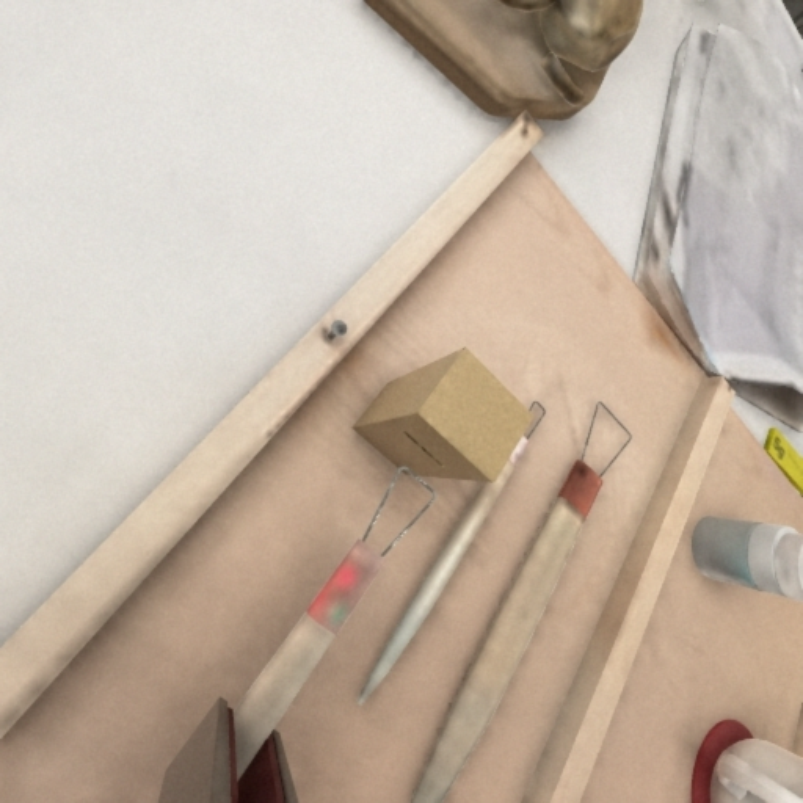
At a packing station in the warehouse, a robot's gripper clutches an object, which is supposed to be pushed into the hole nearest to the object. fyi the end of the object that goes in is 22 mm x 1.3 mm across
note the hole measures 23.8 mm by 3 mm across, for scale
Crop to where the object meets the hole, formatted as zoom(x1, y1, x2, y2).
zoom(220, 430, 520, 730)
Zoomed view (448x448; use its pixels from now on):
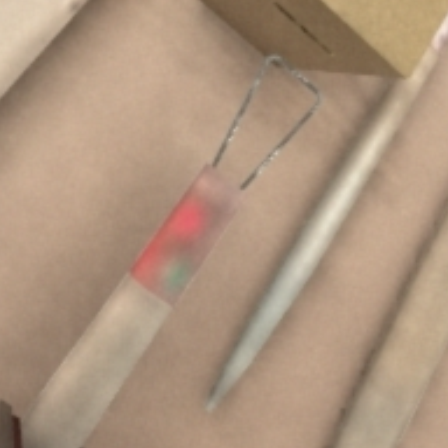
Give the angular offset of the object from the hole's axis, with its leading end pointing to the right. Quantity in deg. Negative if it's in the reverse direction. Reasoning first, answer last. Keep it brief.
Leading end at (299, 73)
50 mm back along its center line: (192, 228)
If it were straight, that would be at (193, 229)
The difference has a component of 1.3 px to the left
At about 3.88 px/mm, that's 1.3 / 3.88 = 0.3 mm
Its back end leans asin(0.3 / 50) = 0° that way
=> 0
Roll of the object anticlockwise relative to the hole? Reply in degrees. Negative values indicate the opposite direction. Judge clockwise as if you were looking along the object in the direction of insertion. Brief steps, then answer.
Across its leading end, its midline runs from (274, 51) to (323, 95)
Matched to the hole, that would run from (274, 51) to (323, 95)
So it's rolled about 0°
=> 0
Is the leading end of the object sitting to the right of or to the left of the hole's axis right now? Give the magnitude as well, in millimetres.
6.0 mm right
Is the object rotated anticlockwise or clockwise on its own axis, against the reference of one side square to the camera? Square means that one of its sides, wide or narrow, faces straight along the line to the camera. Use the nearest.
clockwise
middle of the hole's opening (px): (304, 29)
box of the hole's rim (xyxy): [272, 2, 335, 55]
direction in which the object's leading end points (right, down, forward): [0.58, -0.74, 0.34]
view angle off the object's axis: 77°
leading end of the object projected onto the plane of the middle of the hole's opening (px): (317, 46)
